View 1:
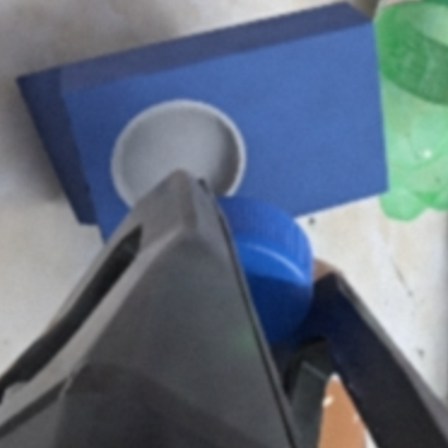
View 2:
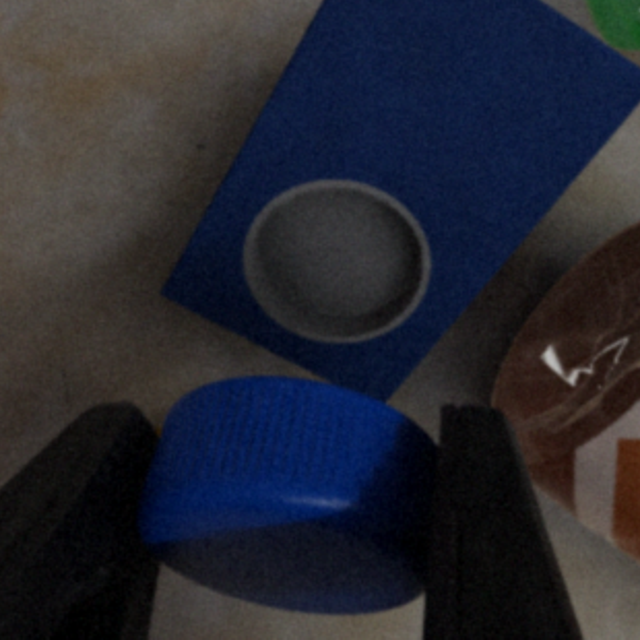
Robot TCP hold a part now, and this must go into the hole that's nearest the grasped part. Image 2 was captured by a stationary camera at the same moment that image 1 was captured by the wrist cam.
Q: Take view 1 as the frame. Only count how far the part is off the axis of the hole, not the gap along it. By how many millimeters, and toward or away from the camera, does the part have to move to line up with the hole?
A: 2 mm away from the camera.
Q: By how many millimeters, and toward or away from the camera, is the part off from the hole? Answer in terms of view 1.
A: 2 mm toward the camera.
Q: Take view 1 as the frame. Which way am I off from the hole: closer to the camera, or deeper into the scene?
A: Closer to the camera.
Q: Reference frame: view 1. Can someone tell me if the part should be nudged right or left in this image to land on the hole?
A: It should be nudged left.
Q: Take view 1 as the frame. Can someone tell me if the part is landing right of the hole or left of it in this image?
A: It's landing right of it.
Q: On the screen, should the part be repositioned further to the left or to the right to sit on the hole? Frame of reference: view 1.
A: It should be repositioned further to the left.
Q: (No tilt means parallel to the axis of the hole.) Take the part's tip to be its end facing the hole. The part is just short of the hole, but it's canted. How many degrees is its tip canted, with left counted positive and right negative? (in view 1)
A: -17°
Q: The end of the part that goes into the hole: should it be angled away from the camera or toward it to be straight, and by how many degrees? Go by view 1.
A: Away from the camera, 3°
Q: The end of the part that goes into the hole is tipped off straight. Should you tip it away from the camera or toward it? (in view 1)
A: away
